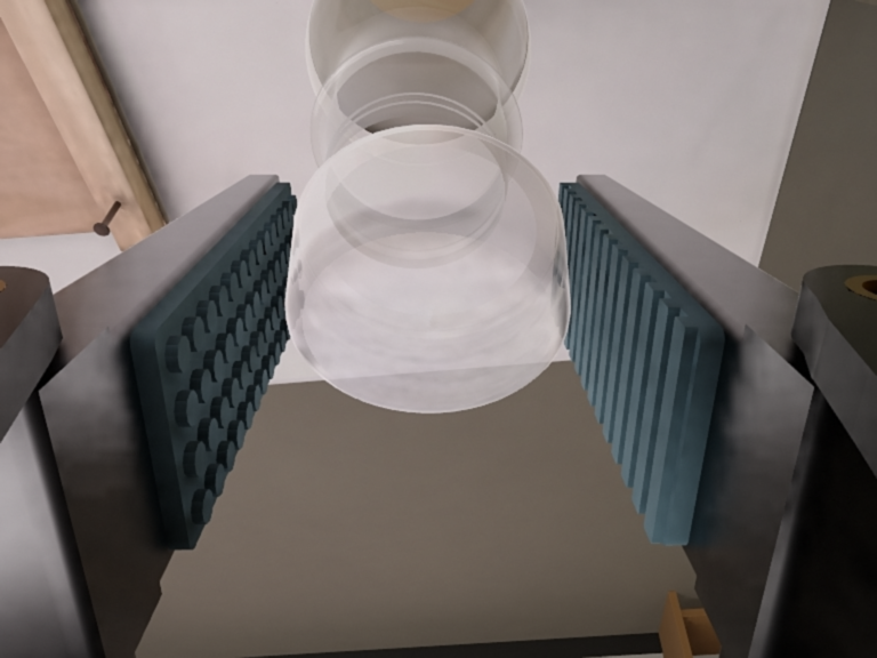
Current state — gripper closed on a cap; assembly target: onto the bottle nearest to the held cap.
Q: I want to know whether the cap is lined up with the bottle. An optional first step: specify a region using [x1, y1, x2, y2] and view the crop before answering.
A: [280, 60, 680, 460]
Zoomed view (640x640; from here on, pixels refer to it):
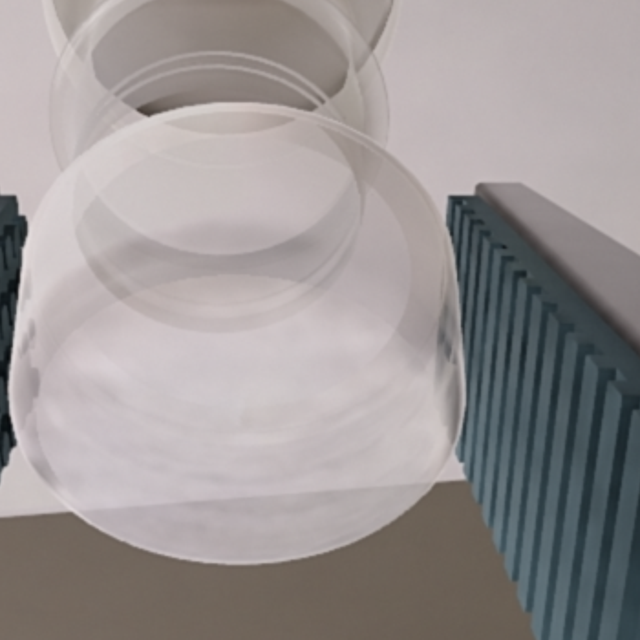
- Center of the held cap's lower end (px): (239, 287)
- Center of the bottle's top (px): (217, 207)
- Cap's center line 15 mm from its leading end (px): (237, 392)
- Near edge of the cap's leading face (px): (243, 93)
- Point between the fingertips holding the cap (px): (237, 302)
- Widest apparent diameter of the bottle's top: 294 px
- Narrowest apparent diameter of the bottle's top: 250 px
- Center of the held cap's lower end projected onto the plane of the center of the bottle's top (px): (239, 184)
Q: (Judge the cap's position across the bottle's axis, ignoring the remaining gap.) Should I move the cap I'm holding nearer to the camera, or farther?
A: I should move it farther.
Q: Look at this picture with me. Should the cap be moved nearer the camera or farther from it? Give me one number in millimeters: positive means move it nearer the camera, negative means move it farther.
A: -3 mm
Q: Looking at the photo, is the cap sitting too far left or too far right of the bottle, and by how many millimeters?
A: Too far right, 2 mm
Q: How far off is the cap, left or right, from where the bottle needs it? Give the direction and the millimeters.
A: 2 mm right
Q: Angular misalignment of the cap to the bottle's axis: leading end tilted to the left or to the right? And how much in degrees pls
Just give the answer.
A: Right, 1°
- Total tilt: 1°
